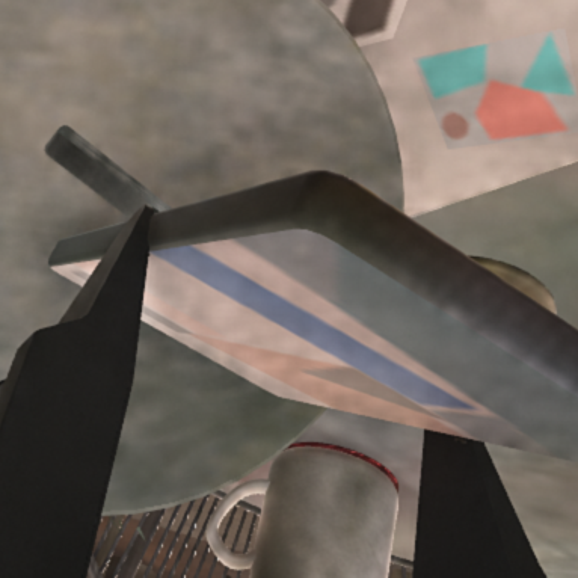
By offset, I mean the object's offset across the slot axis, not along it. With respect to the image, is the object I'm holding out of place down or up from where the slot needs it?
down
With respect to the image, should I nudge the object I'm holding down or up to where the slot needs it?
up
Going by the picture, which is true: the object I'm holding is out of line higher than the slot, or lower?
lower
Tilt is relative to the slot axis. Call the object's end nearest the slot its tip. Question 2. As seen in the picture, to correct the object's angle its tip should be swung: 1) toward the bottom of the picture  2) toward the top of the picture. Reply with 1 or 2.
2
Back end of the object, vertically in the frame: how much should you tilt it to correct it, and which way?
14°, down
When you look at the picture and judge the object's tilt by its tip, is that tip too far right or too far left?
The tip is too far left.
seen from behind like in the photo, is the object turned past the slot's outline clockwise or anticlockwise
anticlockwise
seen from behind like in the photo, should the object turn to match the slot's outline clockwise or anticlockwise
clockwise
